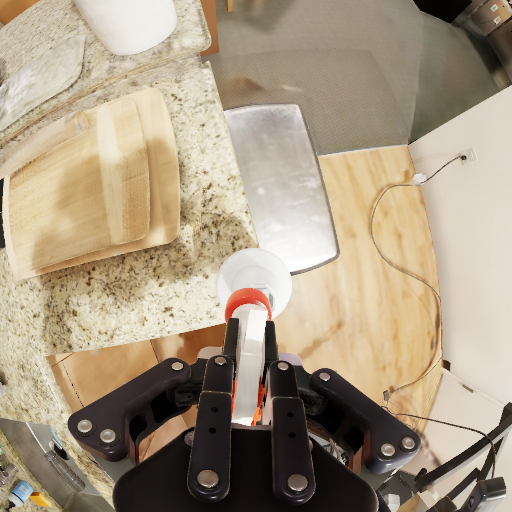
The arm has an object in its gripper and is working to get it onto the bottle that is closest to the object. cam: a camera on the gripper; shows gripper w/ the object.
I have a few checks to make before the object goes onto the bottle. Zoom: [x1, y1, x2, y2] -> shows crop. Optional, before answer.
[170, 250, 320, 400]
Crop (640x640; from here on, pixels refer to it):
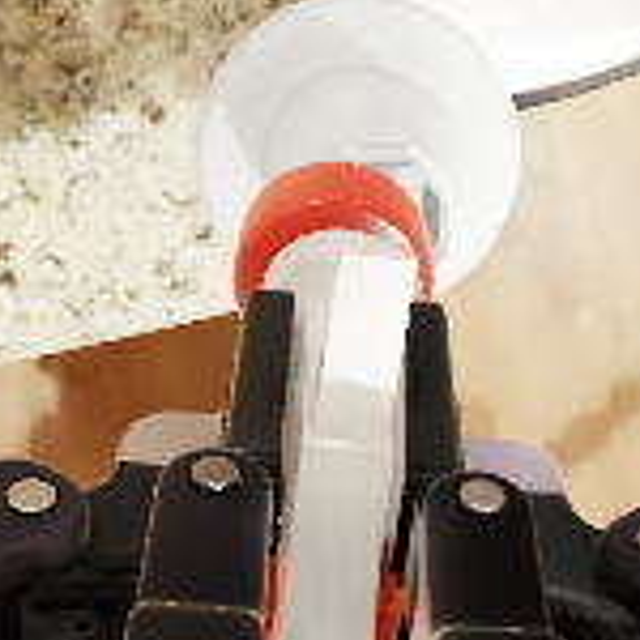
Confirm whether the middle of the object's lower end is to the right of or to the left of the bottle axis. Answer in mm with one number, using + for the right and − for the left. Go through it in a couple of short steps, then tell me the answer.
Leading end at (333, 248), bottle at (384, 230)
Gap along the axis ≈ 6.7 mm
Pushed straight on, it lands at (332, 239)
Its miss has a component of 51.8 px to the left
Scale that way ≈ 5.58 px/mm
Offset = 51.8 / 5.58 = 9.3 mm
So: -9.3
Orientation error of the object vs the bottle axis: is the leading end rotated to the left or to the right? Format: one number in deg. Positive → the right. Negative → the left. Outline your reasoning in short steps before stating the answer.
Leading end at (333, 248)
50 mm back along its center line: (333, 416)
If it were straight, that would be at (345, 339)
The difference has a component of 11.4 px to the left
At about 7.7 px/mm, that's 11.4 / 7.7 = 1.5 mm
Its rear end leans asin(1.5 / 50) = 2° that way, so its leading end points to the right
So: 2
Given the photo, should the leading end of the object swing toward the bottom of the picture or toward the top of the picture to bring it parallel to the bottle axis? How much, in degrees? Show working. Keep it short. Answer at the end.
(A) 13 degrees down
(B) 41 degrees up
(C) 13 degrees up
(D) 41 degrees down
Leading end at (333, 248)
50 mm back along its center line: (333, 416)
If it were straight, that would be at (345, 339)
The difference has a component of 80.6 px toward the bottom of the picture
At about 7.09 px/mm, that's 80.6 / 7.09 = 11.4 mm
Its rear end leans asin(11.4 / 50) = 13° that way, so its leading end points toward the top of the picture
So: A
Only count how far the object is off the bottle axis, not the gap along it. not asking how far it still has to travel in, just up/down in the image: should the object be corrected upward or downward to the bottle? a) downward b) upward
b
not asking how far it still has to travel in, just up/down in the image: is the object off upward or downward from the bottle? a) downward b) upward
a
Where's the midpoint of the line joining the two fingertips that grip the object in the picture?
(337, 354)
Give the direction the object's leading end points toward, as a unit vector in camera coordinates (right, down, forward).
[-0.03, -0.26, 0.97]
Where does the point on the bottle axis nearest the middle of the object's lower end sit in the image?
(387, 239)
